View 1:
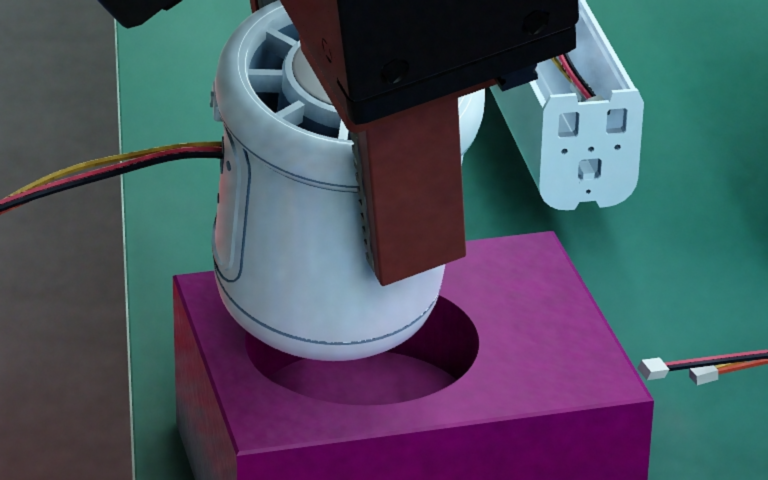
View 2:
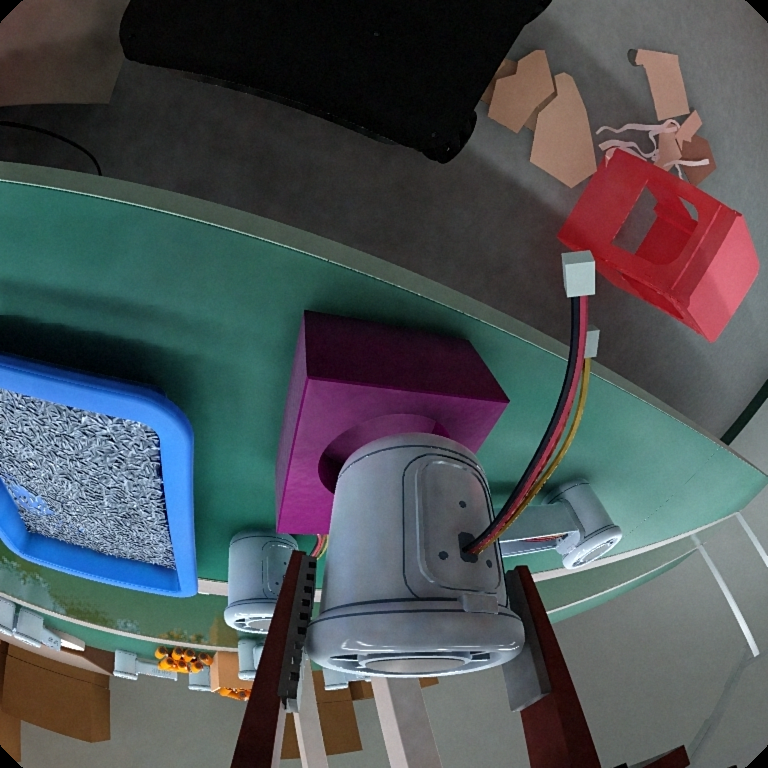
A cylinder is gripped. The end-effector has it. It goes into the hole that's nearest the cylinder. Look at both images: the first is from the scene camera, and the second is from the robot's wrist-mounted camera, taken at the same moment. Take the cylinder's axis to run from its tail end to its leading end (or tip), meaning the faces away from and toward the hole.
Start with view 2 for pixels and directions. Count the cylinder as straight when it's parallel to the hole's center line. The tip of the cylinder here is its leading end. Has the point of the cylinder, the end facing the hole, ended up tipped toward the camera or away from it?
Away from it

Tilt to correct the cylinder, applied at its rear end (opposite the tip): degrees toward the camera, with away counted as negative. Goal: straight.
-5°

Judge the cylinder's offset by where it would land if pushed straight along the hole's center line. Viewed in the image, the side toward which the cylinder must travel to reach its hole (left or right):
Left

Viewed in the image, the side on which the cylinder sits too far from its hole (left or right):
Right

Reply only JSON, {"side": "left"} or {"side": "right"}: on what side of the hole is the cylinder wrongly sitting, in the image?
{"side": "right"}

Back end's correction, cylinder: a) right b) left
a

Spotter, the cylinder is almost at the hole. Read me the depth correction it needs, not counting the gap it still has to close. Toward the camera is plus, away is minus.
-4.8 mm
